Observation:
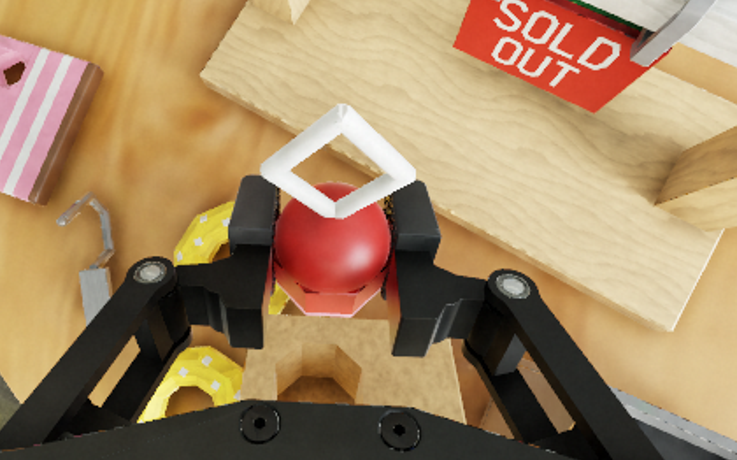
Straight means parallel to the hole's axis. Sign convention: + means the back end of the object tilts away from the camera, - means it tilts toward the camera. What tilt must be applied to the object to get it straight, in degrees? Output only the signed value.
+16
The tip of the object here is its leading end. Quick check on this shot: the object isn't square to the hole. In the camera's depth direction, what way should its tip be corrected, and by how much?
Toward the camera, 16°
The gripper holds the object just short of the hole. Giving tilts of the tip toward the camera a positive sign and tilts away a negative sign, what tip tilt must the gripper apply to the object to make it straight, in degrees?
+16°
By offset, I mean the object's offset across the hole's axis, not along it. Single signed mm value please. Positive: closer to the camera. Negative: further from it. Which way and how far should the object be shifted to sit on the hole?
8.3
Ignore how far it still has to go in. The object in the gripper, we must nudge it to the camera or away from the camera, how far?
To the camera, 8.3 mm.
